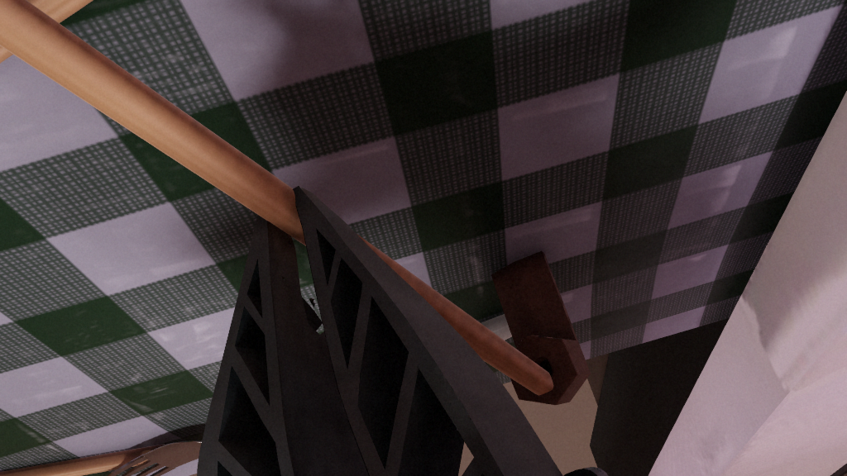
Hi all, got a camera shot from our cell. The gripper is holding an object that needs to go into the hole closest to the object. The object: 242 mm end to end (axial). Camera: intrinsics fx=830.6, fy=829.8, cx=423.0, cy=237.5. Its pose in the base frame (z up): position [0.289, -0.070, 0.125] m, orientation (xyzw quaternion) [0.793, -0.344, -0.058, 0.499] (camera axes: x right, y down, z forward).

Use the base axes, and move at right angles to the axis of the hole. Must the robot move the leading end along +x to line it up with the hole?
no
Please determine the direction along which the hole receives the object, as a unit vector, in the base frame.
[-0.18, -0.95, -0.25]
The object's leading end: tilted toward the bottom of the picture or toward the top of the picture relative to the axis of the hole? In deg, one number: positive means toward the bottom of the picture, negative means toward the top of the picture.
15
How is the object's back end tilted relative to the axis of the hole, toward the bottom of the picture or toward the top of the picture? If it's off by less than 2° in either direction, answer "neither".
up
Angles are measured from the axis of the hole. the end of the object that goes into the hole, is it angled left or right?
right
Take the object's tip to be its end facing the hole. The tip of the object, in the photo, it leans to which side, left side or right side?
right
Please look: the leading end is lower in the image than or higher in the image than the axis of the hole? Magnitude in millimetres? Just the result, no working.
lower, 4 mm
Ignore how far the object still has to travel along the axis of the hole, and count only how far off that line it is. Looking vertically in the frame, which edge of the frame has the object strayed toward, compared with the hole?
The bottom edge
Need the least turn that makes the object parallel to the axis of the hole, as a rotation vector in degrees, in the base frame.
[16, -3, -1]
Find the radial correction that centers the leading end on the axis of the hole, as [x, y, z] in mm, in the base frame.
[-1.7, 1.6, -4.9]
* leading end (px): (543, 384)
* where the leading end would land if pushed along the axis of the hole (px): (552, 383)
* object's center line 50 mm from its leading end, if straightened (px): (490, 390)
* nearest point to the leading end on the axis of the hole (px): (530, 369)
